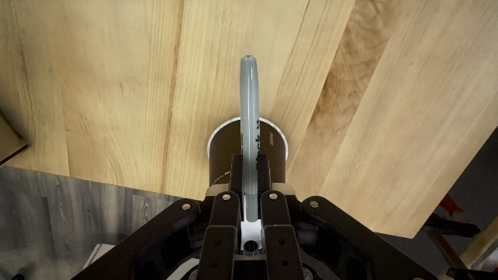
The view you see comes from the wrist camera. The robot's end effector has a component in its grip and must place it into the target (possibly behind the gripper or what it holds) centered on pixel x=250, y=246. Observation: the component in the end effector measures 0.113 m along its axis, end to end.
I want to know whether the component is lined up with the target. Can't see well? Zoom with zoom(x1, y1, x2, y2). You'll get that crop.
zoom(220, 180, 320, 280)
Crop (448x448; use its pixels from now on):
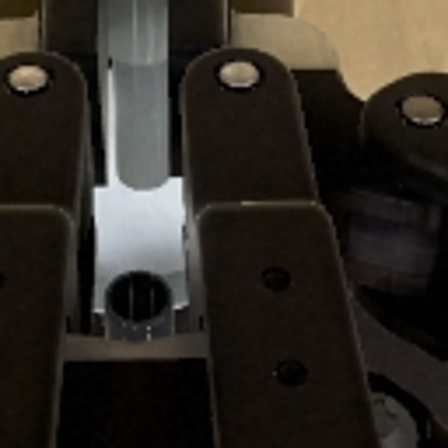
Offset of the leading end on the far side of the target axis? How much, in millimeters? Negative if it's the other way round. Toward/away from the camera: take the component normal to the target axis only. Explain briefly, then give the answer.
Leading end at (144, 169), target at (138, 297)
Gap along the axis ≈ 35.2 mm
Pushed straight in, it lands at (149, 317)
Its miss has a component of 20.2 px nearer to the camera
Scale that way ≈ 4.74 px/mm
Offset = 20.2 / 4.74 = 4.3 mm
Final answer: -4.3
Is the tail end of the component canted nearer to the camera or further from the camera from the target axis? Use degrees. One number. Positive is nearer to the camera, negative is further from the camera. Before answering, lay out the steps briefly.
Leading end at (144, 169)
30 mm back along its center line: (140, 21)
If it were straight, that would be at (138, 21)
The difference has a component of 0.0 px further from the camera
At about 4.26 px/mm, that's 0.0 / 4.26 = 0.0 mm
Its tail end leans asin(0.0 / 30) = 0° that way
Final answer: 0
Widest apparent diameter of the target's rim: 59 px
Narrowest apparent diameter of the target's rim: 48 px
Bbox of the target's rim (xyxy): [109, 273, 167, 321]
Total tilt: 1°
